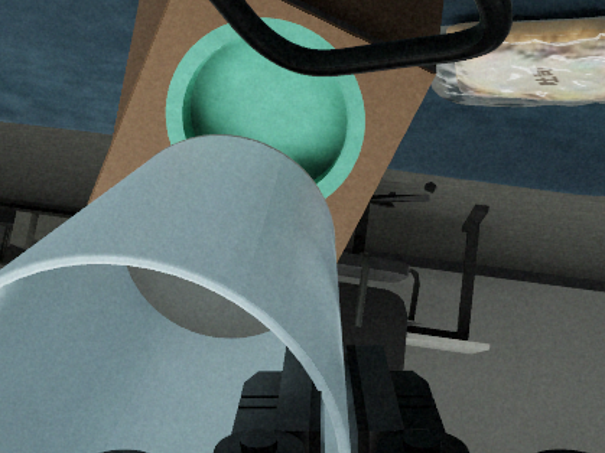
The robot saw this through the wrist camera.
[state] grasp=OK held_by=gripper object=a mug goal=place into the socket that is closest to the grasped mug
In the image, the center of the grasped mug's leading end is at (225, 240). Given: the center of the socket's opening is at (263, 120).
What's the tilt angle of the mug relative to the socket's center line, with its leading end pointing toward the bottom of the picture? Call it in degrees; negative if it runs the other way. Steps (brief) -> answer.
Leading end at (225, 240)
50 mm back along its center line: (189, 319)
If it were straight, that would be at (176, 316)
The difference has a component of 1.7 px toward the bottom of the picture
At about 4.0 px/mm, that's 1.7 / 4.0 = 0.4 mm
Its back end leans asin(0.4 / 50) = 0° that way
So: 0
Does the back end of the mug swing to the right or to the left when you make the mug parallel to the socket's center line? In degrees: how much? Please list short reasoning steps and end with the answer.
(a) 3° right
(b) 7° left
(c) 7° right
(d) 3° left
Leading end at (225, 240)
50 mm back along its center line: (189, 319)
If it were straight, that would be at (176, 316)
The difference has a component of 12.8 px to the right
At about 4.26 px/mm, that's 12.8 / 4.26 = 3.0 mm
Its back end leans asin(3.0 / 50) = 3° that way, so its leading end points to the left
So: d
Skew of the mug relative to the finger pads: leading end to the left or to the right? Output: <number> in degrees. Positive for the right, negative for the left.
3
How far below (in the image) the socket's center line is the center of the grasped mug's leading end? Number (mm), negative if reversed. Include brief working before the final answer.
Leading end at (225, 240), socket at (263, 120)
Gap along the axis ≈ 93.2 mm
Pushed straight in, it lands at (278, 157)
Its miss has a component of 36.6 px toward the bottom of the picture
Scale that way ≈ 2.52 px/mm
Offset = 36.6 / 2.52 = 14.5 mm
So: 14.5
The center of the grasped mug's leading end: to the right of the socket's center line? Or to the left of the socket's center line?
Right
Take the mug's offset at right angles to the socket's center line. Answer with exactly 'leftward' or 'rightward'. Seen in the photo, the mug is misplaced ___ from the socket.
rightward
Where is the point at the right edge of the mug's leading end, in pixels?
(335, 244)
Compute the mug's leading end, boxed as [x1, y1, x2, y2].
[117, 133, 335, 339]
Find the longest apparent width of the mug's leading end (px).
221 px
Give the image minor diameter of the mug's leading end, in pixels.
202 px
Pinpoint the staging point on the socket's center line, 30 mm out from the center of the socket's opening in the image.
(248, 138)
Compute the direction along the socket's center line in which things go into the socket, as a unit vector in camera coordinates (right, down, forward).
[0.16, -0.29, 0.94]
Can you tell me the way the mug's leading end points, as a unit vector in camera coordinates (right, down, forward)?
[0.10, -0.30, 0.95]
